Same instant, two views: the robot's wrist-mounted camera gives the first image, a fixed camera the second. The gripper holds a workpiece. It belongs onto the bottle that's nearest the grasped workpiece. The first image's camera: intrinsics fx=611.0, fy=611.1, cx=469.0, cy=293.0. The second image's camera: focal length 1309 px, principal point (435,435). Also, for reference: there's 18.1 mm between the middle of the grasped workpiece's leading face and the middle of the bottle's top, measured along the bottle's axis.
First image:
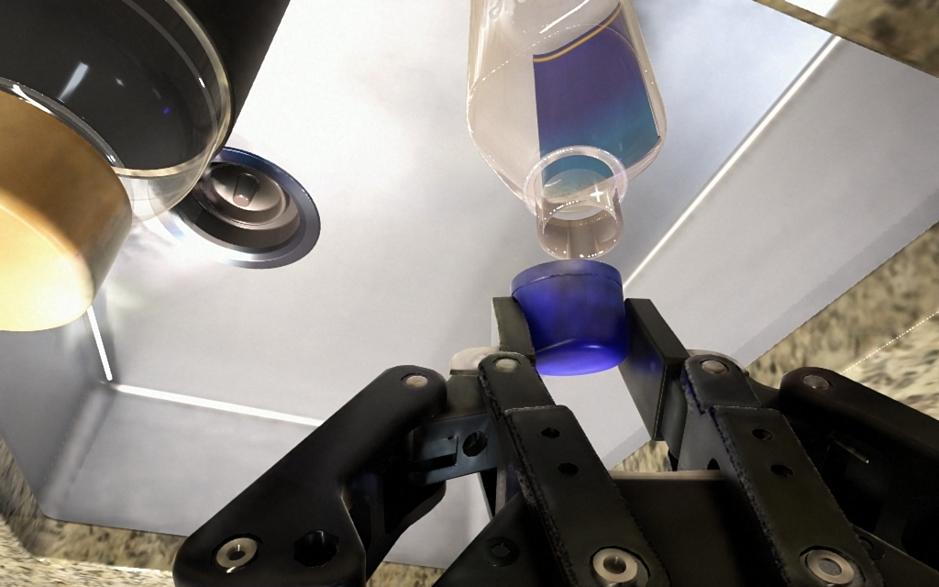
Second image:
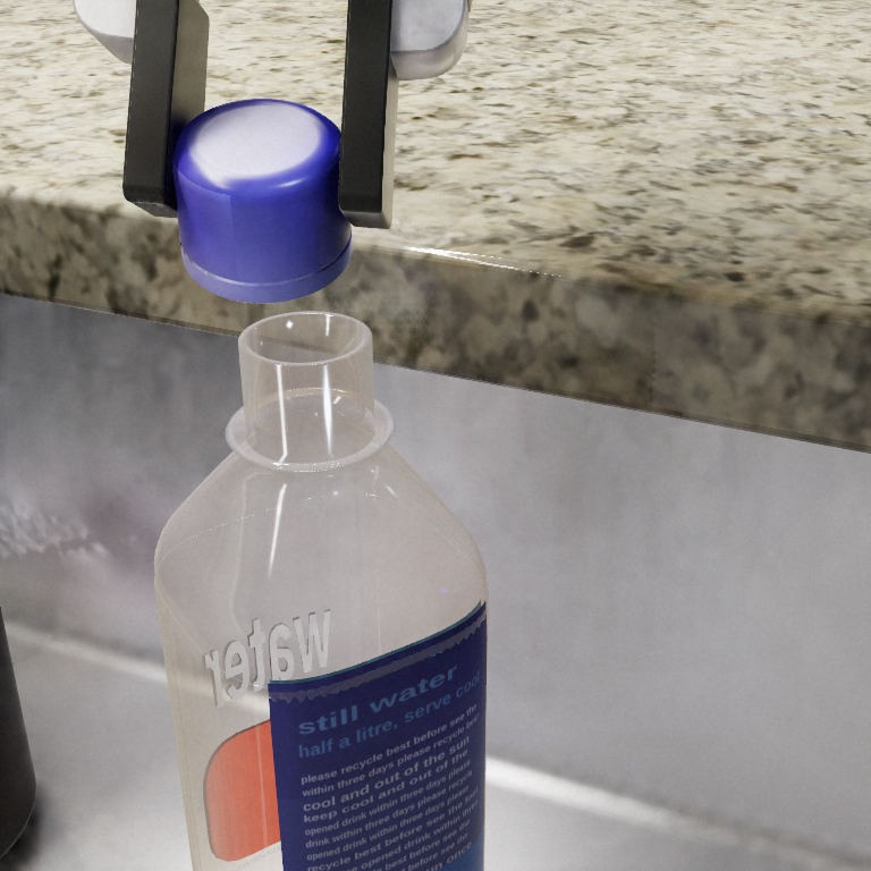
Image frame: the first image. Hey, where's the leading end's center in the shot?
(564,282)
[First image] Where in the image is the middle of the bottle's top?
(580,232)
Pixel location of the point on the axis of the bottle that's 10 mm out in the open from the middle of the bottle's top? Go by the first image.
(583,257)
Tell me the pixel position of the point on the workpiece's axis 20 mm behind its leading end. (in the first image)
(571,351)
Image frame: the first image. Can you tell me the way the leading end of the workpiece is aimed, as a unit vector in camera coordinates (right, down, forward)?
[-0.02, -0.92, 0.39]
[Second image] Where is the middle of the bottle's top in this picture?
(305,337)
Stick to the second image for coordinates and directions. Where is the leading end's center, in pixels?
(267,250)
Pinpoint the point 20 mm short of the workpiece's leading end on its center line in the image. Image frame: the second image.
(259,156)
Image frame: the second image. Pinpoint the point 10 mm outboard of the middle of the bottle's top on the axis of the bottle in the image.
(302,288)
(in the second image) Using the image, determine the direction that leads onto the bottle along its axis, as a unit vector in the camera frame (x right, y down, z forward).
[0.01, 0.88, 0.48]
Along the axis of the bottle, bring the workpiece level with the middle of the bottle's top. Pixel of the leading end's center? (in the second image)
(274,341)
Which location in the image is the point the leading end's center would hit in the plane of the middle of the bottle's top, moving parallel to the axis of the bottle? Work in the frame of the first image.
(560,236)
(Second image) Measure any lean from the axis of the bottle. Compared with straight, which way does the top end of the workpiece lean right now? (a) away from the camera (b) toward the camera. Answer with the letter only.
b
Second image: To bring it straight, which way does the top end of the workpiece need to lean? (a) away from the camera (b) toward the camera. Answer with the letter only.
a
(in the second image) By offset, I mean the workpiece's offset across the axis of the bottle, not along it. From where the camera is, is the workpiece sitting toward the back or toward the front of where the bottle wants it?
front
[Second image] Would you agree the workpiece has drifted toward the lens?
Yes
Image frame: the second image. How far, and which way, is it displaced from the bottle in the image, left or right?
5.9 mm left
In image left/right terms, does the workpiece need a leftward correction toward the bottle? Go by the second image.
No
